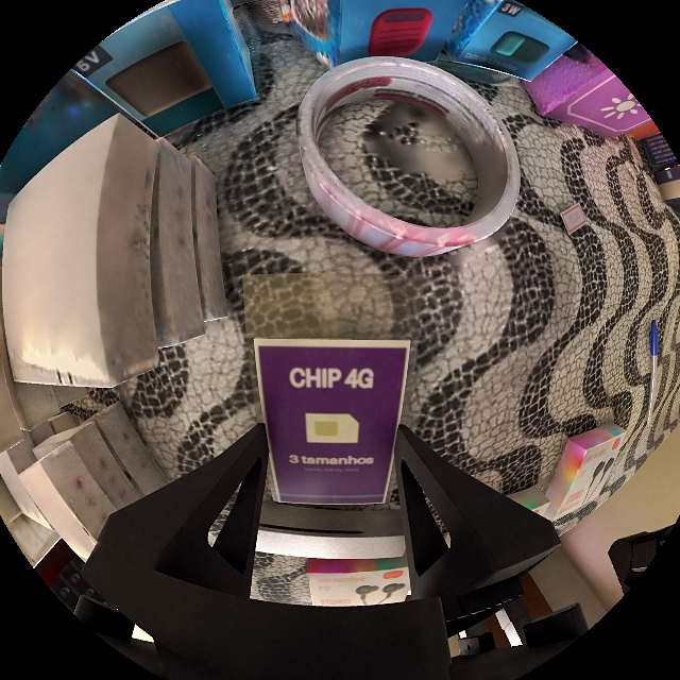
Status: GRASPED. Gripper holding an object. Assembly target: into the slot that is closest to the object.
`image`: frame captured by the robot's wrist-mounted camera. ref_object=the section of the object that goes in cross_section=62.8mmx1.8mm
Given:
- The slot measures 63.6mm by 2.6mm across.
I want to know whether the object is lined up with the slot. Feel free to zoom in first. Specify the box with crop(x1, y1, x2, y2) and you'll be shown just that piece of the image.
crop(120, 240, 480, 600)
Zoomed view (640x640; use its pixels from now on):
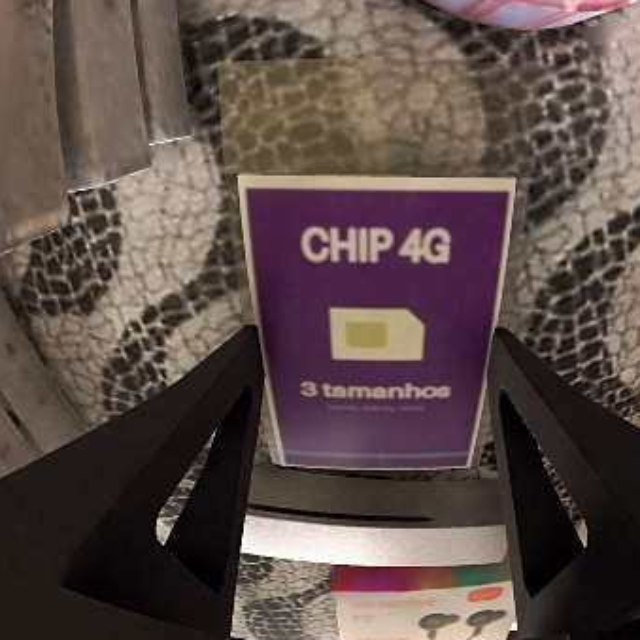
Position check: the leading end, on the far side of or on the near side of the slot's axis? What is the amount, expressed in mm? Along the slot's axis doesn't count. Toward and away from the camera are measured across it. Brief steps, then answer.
Leading end at (375, 467), slot at (335, 516)
Gap along the axis ≈ 21.5 mm
Pushed straight in, it lands at (371, 510)
Its miss has a component of 7.7 px to the far side
Scale that way ≈ 2.22 px/mm
Offset = 7.7 / 2.22 = 3.5 mm
Final answer: 3.5 mm to the far side
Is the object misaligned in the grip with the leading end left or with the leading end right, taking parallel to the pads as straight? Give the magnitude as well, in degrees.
0 degrees
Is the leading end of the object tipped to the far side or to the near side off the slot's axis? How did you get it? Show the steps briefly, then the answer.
Leading end at (375, 467)
50 mm back along its center line: (375, 342)
If it were straight, that would be at (387, 327)
The difference has a component of 13.7 px to the near side
At about 1.97 px/mm, that's 13.7 / 1.97 = 7.0 mm
Its back end leans asin(7.0 / 50) = 8° that way, so its leading end points to the far side
Final answer: Far side
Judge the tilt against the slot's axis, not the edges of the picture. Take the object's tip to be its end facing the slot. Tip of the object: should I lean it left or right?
Left.
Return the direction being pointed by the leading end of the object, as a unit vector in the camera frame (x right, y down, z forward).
[-0.02, 0.95, 0.31]
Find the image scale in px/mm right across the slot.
3.1
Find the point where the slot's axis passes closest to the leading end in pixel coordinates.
(336, 473)
